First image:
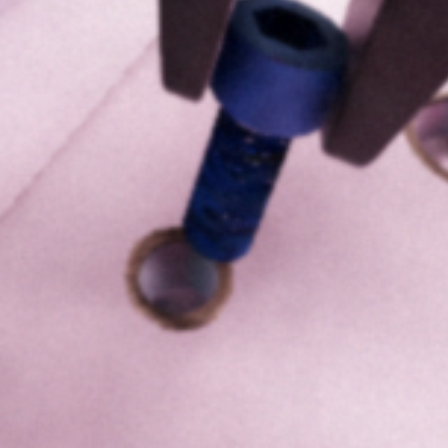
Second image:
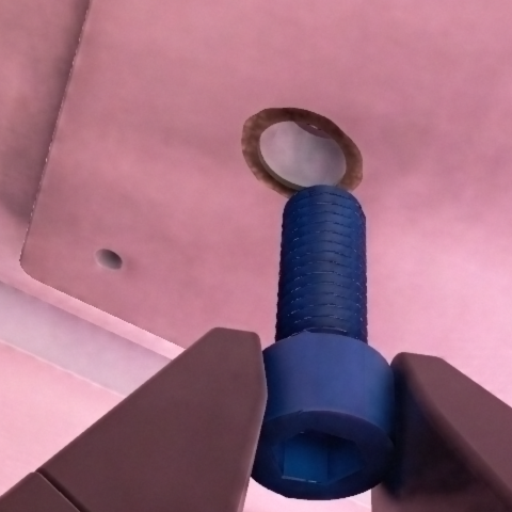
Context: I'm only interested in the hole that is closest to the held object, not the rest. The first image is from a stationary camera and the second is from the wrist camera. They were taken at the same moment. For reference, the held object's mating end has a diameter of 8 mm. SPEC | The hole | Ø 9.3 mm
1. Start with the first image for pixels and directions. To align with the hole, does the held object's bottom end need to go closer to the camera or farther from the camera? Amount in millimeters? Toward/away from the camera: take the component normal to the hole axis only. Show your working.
The first image: leading end at [216, 232], hole at [178, 274]
The second image: leading end at [324, 215], hole at [301, 157]
Let g be the gap along the axis, d the offset away from the first image's camera, and s the offset to the right in the first image
s ≈ 4.4 mm
In the first image it looks 3.8 mm out along the axis: 0.59 g + 0.81 d - 0.04 s = 3.8
In the second image it looks 4.3 mm out along the axis: 0.7 g - 0.66 d - 0.27 s = 4.3
Solving: g = 7.4 mm, d = -0.5 mm
Answer: 0.5 mm farther
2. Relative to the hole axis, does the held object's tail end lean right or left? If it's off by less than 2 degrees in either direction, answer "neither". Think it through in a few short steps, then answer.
Leading end at [216, 232]
20 mm back along its center line: [266, 92]
If it were straight, that would be at [216, 87]
The difference has a component of 50.0 px right
At about 9.95 px/mm, that's 50.0 / 9.95 = 5.0 mm
Its tail end leans asin(5.0 / 20) = 14° that way, so its leading end points left
Answer: right
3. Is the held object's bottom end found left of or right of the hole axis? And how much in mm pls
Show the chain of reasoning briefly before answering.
Leading end at [216, 232], hole at [178, 274]
Gap along the axis ≈ 7.4 mm
Pushed straight in, it lands at [216, 278]
Its miss has a component of 37.6 px right
Scale that way ≈ 8.51 px/mm
Offset = 37.6 / 8.51 = 4.4 mm
Answer: 4.4 mm right
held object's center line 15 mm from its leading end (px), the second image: [321, 334]
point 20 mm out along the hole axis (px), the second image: [238, 300]
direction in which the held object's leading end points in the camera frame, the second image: [-0.02, -0.69, 0.73]
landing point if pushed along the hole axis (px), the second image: [343, 166]
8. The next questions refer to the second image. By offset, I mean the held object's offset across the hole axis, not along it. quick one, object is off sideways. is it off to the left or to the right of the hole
to the right
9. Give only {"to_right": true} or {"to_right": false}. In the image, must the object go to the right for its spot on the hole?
{"to_right": false}
